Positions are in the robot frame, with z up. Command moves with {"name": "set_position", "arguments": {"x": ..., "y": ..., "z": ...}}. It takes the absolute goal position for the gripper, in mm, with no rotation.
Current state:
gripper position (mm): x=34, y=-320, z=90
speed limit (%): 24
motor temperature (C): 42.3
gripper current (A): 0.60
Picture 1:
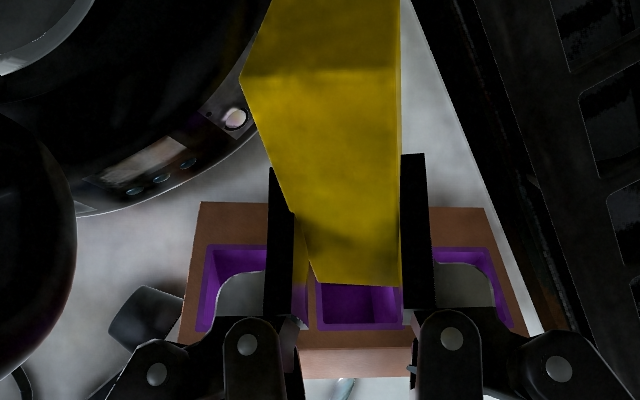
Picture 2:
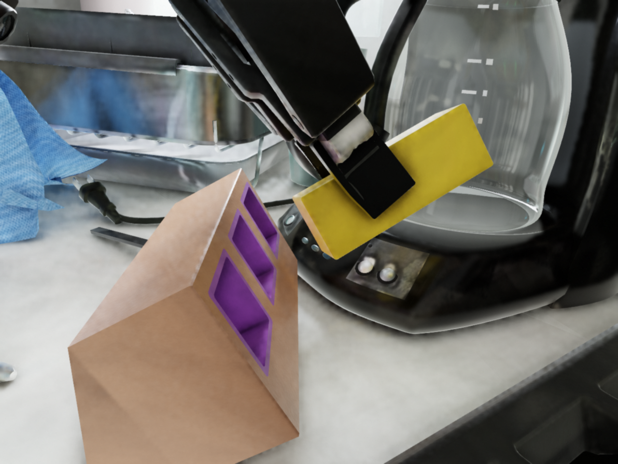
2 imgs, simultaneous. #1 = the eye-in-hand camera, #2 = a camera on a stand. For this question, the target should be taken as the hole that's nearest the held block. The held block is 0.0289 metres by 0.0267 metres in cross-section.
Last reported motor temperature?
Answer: 42.3 C

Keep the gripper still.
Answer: {"name": "set_position", "arguments": {"x": 34, "y": -320, "z": 90}}
